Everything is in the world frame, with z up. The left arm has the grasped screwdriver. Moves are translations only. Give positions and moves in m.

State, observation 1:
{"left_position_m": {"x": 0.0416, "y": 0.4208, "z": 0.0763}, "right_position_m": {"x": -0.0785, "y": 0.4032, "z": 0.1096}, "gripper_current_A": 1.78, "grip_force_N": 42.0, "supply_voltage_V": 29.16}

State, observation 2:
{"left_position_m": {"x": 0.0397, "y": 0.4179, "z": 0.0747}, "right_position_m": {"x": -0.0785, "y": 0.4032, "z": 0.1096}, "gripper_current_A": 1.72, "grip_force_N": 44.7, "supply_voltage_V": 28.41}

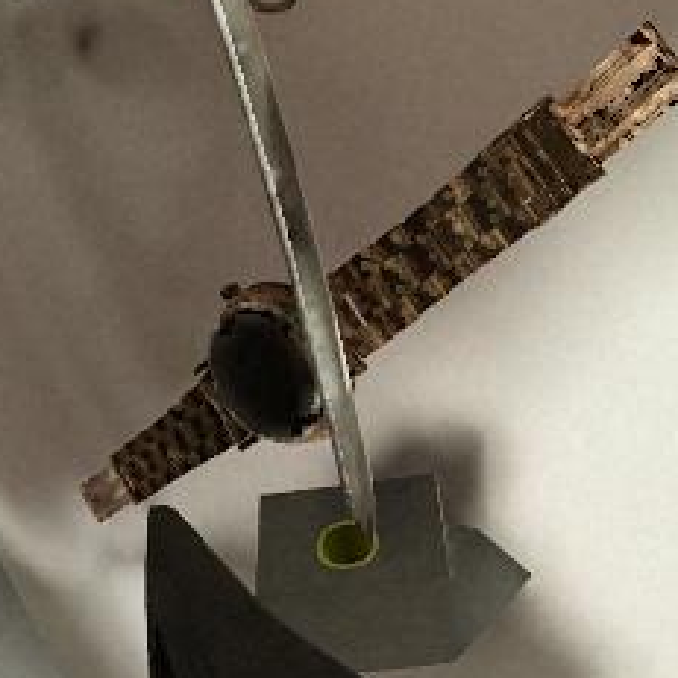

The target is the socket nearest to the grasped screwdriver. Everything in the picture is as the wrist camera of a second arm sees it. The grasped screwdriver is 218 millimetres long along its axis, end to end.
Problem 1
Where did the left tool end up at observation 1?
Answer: {"x": 0.0416, "y": 0.4208, "z": 0.0763}
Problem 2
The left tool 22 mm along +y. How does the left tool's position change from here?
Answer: {"x": 0.0000, "y": 0.0220, "z": 0.0000}
